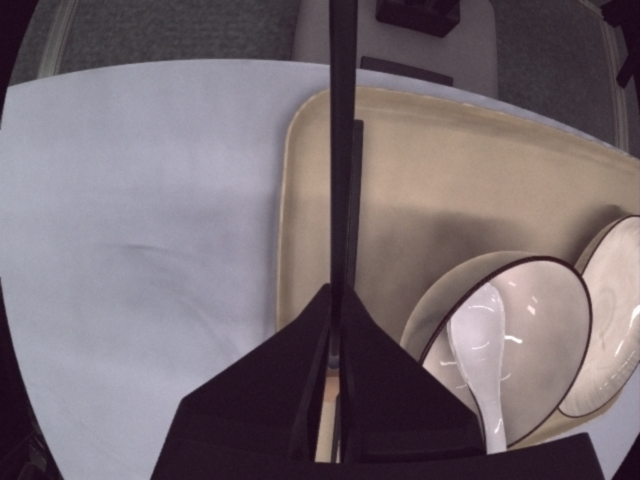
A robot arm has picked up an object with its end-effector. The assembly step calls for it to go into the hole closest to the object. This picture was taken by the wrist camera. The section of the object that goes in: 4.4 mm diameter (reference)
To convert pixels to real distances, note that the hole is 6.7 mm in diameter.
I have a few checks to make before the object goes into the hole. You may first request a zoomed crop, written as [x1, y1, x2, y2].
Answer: [270, 310, 370, 410]
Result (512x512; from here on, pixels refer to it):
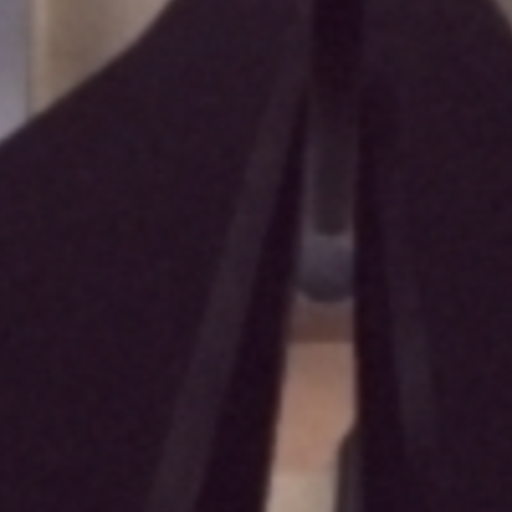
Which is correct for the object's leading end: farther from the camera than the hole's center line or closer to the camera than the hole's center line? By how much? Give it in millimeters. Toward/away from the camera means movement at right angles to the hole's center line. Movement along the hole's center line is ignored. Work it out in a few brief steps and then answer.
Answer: Leading end at [330, 220], hole at [326, 271]
Gap along the axis ≈ 15.4 mm
Pushed straight in, it lands at [306, 298]
Its miss has a component of 31.0 px closer to the camera
Scale that way ≈ 9.61 px/mm
Offset = 31.0 / 9.61 = 3.2 mm
=> Closer, 3.2 mm
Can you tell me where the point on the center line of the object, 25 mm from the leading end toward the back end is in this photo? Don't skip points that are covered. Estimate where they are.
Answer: [338, 53]
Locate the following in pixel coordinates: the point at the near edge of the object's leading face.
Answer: [324, 242]
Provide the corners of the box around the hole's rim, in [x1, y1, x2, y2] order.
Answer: [290, 240, 362, 303]
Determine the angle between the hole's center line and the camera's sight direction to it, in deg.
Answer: 28 deg
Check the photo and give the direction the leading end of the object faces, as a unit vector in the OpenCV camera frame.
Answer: [0.02, 0.75, 0.66]
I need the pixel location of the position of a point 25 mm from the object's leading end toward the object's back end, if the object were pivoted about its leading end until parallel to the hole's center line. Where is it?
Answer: [380, 54]
